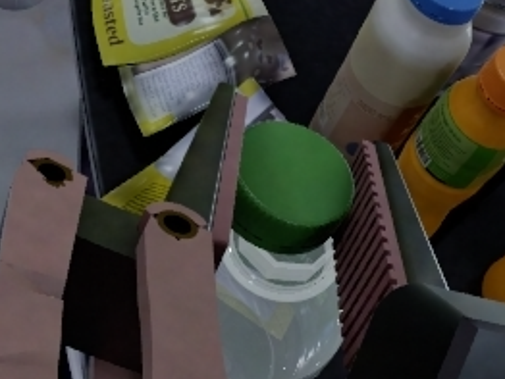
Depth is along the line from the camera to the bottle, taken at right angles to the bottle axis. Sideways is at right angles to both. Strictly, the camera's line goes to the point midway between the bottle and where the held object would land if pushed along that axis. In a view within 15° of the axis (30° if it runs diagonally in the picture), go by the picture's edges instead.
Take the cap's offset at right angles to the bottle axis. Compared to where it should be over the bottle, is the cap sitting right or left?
left

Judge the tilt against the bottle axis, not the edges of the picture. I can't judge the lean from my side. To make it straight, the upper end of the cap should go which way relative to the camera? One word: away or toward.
toward

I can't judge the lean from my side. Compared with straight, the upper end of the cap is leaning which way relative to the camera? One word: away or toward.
away

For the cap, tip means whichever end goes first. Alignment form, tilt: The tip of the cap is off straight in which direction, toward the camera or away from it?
The tip is off straight by 12° toward the camera.
